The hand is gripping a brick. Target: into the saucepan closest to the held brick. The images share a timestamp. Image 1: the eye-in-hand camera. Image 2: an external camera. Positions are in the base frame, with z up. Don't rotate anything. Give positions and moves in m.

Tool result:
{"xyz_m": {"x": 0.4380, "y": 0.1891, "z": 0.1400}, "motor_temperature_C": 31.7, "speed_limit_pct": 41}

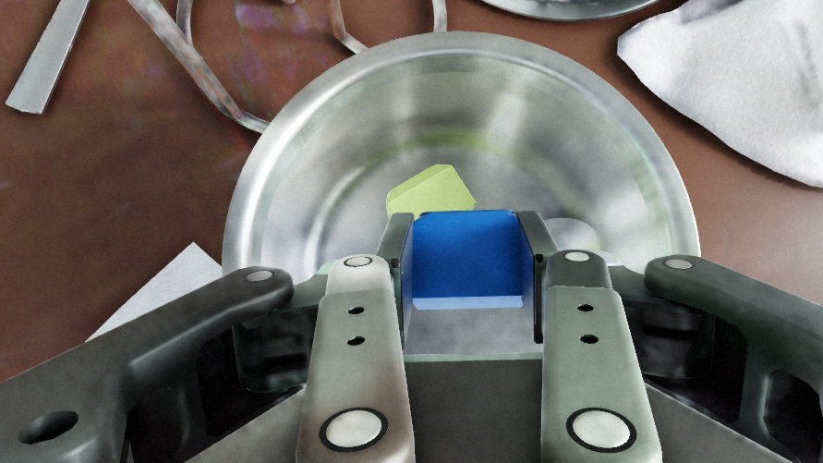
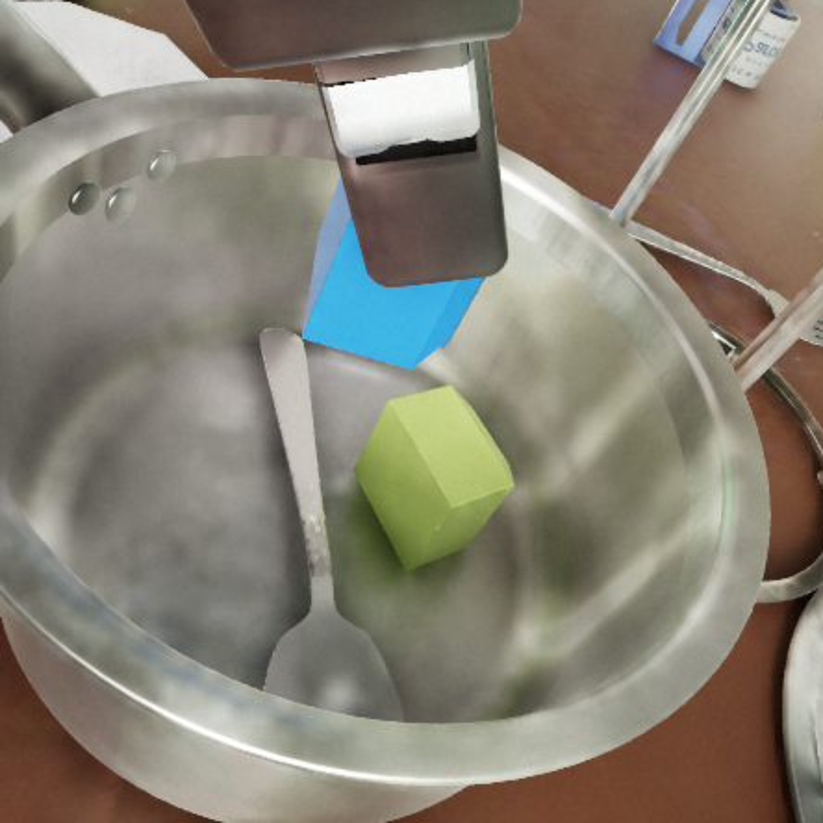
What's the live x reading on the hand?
0.4380 m
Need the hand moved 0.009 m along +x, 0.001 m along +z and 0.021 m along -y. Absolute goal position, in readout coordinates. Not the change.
{"x": 0.4470, "y": 0.1681, "z": 0.1410}
